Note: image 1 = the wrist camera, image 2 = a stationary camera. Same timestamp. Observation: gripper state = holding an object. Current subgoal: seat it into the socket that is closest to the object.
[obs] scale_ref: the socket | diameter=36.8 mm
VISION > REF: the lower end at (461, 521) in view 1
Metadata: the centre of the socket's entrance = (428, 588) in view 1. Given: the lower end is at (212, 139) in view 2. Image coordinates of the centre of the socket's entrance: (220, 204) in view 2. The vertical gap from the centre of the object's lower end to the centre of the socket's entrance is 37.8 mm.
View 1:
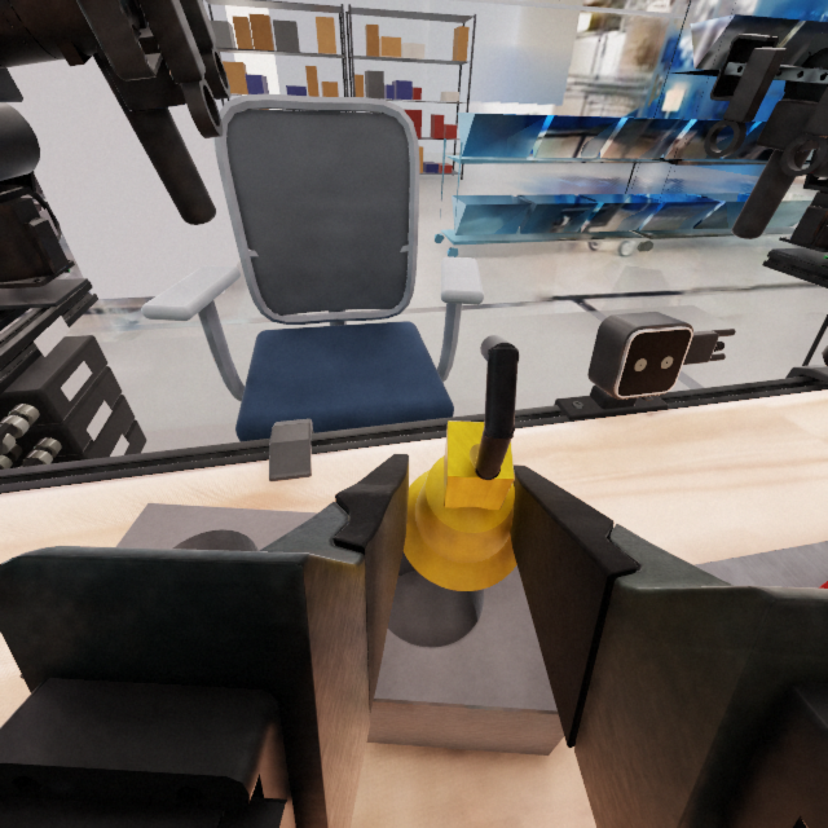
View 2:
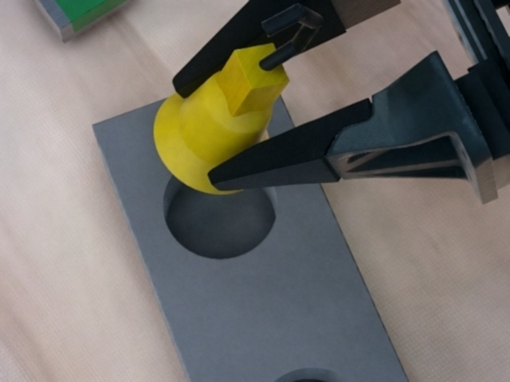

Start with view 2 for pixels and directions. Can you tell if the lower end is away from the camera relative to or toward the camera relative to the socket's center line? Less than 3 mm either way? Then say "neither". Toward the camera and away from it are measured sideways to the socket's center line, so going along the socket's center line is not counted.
away
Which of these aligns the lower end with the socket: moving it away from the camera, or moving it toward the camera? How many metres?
toward, 0.0072 m
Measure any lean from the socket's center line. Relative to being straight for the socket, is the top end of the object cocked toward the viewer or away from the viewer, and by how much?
Away from the viewer, 5°
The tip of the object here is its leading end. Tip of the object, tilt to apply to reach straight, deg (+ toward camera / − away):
-5°
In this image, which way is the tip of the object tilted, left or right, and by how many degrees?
Left, 19 degrees
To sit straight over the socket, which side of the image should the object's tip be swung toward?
Right
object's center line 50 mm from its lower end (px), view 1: (484, 429)
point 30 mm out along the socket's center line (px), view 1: (433, 534)
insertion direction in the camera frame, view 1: [-0.02, 0.79, 0.61]
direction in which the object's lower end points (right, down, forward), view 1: [0.02, 0.54, 0.84]
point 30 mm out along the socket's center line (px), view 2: (218, 171)
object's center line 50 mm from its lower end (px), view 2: (271, 51)
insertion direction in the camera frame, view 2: [-0.01, 0.33, 0.94]
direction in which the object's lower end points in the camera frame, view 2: [-0.33, 0.41, 0.85]
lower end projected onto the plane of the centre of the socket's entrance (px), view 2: (215, 183)
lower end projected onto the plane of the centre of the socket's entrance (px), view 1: (450, 593)
